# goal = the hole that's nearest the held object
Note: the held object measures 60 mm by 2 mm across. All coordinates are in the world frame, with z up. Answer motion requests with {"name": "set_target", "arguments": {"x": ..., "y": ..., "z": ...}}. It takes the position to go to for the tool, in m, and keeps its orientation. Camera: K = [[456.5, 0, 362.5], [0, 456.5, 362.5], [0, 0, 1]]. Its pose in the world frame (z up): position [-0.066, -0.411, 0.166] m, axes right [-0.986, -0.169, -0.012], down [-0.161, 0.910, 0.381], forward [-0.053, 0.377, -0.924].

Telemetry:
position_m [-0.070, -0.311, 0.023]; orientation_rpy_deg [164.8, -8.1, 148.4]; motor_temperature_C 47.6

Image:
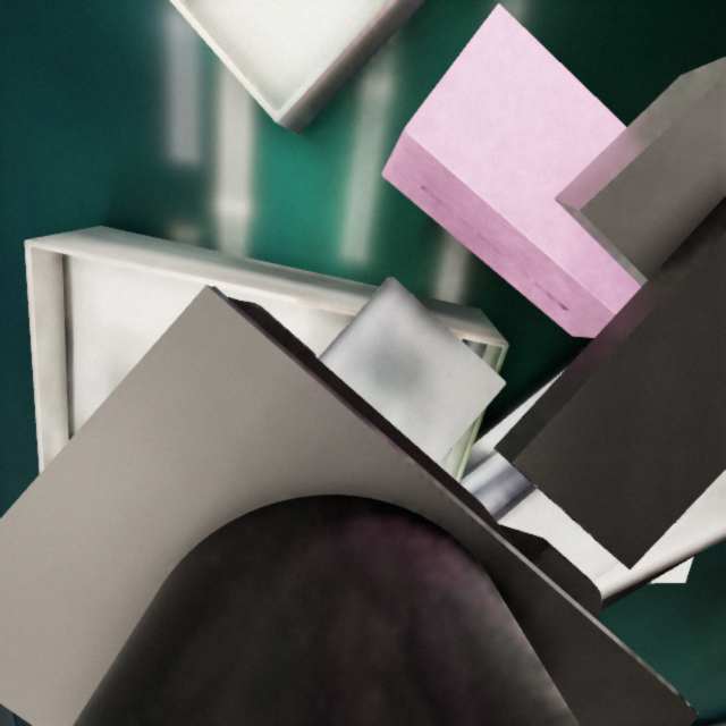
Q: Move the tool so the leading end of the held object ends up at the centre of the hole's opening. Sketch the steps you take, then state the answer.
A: Now at [-0.070, -0.311, 0.023]
Move by [-0.004, -0.033, 0.017]
x: -0.070 - 0.004 = -0.074
y: -0.311 - 0.033 = -0.344
z: 0.023 + 0.017 = 0.040
=> {"name": "set_target", "arguments": {"x": -0.074, "y": -0.344, "z": 0.040}}
